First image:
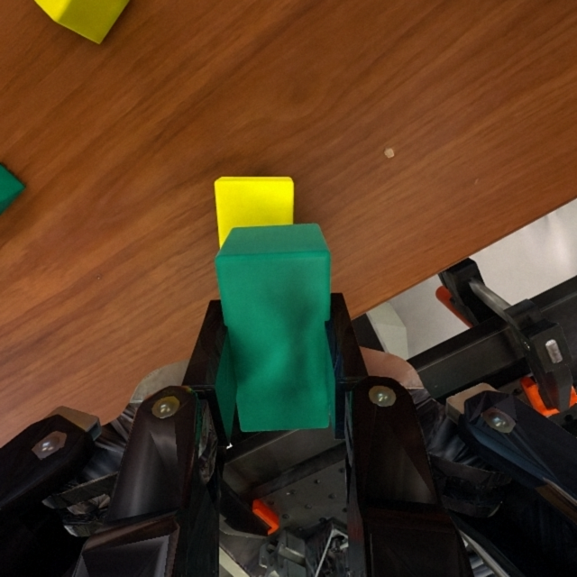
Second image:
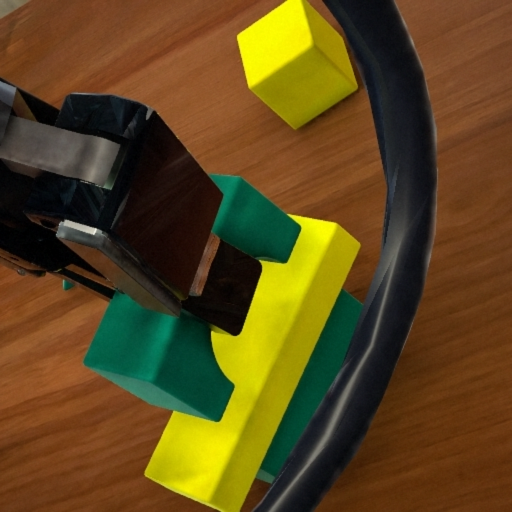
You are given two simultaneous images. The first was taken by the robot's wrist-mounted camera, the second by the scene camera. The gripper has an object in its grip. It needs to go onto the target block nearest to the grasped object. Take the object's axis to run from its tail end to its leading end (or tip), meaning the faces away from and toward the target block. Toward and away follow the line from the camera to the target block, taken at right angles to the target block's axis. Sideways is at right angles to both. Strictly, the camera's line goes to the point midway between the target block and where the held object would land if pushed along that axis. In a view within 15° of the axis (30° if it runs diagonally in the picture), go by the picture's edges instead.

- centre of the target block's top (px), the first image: [257, 291]
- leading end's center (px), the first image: [280, 305]
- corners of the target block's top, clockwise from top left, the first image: [212, 180], [294, 180], [291, 375], [229, 375]
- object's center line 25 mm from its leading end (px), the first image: [279, 345]
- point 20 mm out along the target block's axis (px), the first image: [254, 315]
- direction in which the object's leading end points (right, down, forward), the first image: [-0.02, -0.42, 0.91]
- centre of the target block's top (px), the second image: [239, 348]
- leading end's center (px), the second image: [227, 316]
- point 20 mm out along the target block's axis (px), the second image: [197, 320]
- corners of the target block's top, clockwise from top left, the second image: [267, 208], [338, 221], [207, 503], [140, 474]
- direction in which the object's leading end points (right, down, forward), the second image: [0.59, 0.45, 0.67]
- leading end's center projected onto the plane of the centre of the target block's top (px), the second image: [266, 344]
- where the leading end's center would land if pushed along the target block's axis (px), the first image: [280, 284]

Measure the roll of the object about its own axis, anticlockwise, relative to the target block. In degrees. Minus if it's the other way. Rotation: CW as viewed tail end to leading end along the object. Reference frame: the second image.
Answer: 3

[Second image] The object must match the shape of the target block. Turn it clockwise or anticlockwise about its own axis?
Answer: clockwise

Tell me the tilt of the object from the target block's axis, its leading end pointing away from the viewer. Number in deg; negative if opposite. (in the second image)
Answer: 0

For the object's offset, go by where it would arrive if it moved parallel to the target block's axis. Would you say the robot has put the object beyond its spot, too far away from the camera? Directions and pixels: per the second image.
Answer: No

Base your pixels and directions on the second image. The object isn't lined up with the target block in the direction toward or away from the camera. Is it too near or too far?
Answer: Too near
